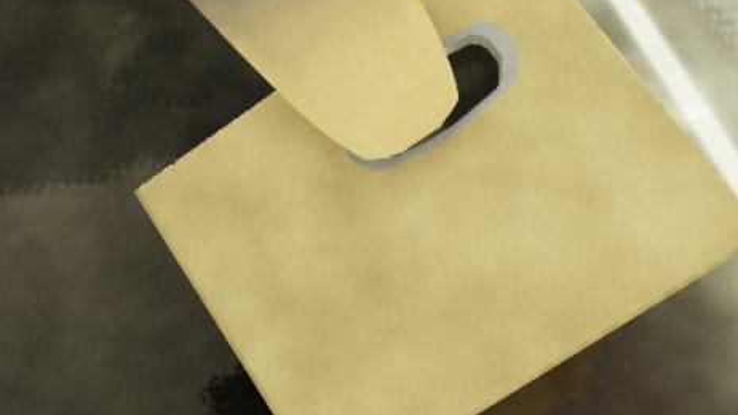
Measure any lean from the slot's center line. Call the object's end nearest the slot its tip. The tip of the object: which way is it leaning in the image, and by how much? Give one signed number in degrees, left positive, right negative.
-7°

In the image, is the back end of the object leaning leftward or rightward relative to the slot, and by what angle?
Leftward, 7°

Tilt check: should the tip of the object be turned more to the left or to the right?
left

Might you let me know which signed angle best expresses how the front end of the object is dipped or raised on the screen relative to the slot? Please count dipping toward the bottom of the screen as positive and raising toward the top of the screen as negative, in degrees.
+10°

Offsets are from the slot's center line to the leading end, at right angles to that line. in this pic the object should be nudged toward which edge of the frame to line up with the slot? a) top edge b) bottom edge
a

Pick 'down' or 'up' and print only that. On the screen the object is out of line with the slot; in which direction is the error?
down

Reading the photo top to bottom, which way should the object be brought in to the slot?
Toward the top

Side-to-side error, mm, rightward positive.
-0.9 mm
